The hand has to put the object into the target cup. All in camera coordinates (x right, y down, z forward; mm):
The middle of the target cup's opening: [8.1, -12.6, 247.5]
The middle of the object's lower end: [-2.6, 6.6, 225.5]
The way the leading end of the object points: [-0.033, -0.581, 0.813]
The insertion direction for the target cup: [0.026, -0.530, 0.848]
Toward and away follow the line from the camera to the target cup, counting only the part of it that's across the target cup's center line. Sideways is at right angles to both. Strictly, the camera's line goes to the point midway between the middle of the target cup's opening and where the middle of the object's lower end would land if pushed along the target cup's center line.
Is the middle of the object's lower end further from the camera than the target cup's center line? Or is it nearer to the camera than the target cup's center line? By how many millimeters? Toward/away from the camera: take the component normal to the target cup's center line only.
further, 4.9 mm
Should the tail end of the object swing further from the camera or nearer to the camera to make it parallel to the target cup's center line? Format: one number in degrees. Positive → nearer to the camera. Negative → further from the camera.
+4
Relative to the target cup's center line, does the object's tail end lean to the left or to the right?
right
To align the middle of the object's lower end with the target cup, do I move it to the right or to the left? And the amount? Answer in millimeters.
right, 9.8 mm
